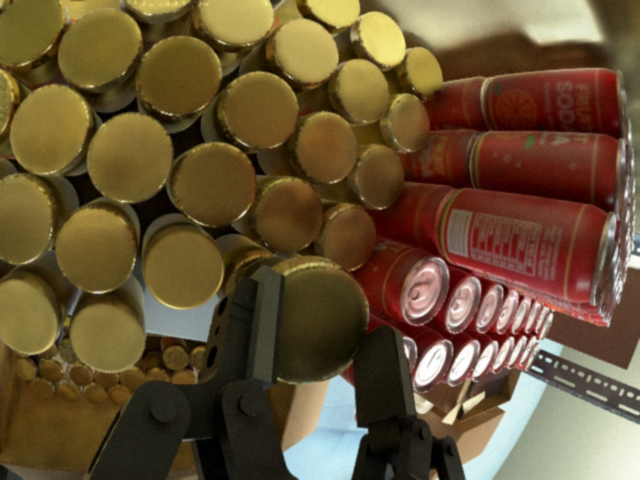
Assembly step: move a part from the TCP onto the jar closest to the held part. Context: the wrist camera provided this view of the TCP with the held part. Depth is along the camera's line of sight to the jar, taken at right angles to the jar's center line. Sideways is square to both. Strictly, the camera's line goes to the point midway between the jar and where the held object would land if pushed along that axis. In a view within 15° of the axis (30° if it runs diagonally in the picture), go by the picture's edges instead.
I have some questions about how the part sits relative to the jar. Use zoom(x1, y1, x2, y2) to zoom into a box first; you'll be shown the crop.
zoom(160, 140, 410, 390)
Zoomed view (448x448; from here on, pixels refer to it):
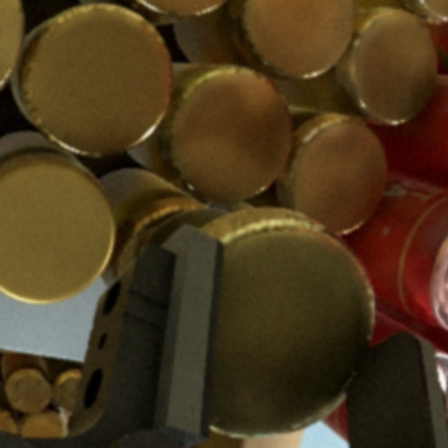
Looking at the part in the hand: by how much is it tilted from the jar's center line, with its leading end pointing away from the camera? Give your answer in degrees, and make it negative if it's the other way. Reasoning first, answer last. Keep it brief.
Leading end at (256, 320)
10 mm back along its center line: (275, 337)
If it were straight, that would be at (279, 339)
The difference has a component of 4.1 px nearer to the camera
At about 3.67 px/mm, that's 4.1 / 3.67 = 1.1 mm
Its rear end leans asin(1.1 / 10) = 6° that way, so its leading end points further from the camera
=> 6
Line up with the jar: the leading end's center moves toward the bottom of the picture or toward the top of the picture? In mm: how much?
Down, 0.9 mm
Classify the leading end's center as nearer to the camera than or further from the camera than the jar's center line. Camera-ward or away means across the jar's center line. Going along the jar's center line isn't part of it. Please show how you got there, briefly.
Leading end at (256, 320), jar at (304, 364)
Gap along the axis ≈ 7.0 mm
Pushed straight on, it lands at (242, 308)
Its miss has a component of 83.7 px nearer to the camera
Scale that way ≈ 3.1 px/mm
Offset = 83.7 / 3.1 = 27.0 mm
=> Nearer
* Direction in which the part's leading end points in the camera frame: [-0.43, -0.13, 0.89]
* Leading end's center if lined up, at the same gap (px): (319, 377)
